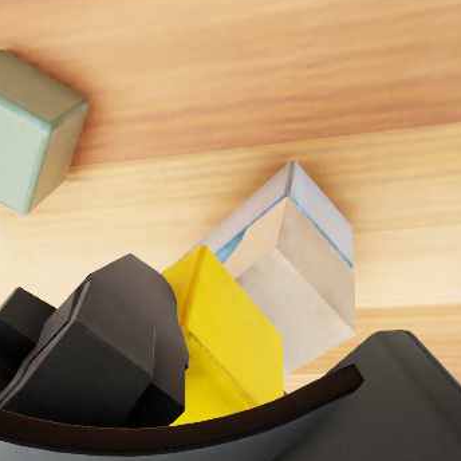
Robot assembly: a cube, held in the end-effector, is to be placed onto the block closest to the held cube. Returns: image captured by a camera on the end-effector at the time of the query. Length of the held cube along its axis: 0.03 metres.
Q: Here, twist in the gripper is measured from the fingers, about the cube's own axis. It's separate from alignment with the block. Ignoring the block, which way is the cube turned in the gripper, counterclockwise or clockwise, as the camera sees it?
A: It's turned clockwise in the gripper.
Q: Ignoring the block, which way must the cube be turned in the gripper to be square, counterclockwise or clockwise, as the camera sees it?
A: It must be turned counterclockwise in the gripper.
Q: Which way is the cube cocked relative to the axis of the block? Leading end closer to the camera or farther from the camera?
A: Farther
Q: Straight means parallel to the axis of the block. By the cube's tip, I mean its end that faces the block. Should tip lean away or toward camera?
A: toward
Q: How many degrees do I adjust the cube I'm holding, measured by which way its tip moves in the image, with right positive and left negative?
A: 5°
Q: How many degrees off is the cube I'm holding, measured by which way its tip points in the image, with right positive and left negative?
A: -5°
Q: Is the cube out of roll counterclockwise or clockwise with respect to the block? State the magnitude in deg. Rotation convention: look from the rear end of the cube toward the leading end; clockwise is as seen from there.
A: Clockwise, 7 degrees
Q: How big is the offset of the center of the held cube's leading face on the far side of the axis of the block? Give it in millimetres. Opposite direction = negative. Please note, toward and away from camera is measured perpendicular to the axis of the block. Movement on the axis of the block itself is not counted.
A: -16.6
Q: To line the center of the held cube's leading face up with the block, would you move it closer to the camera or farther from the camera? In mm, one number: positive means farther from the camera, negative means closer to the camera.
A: 16.6
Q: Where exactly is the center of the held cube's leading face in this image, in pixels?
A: (195, 323)
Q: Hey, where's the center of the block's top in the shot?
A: (224, 355)
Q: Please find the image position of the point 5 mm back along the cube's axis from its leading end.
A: (192, 336)
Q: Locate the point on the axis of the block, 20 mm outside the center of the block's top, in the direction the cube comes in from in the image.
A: (209, 410)
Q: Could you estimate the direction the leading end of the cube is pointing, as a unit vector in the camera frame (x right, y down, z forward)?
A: [0.07, -0.60, 0.80]
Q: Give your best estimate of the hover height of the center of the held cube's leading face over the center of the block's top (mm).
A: 12.1 mm
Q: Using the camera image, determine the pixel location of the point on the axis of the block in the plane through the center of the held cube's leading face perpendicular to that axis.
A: (215, 387)
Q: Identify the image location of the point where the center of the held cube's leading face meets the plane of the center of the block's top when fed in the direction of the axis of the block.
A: (206, 293)
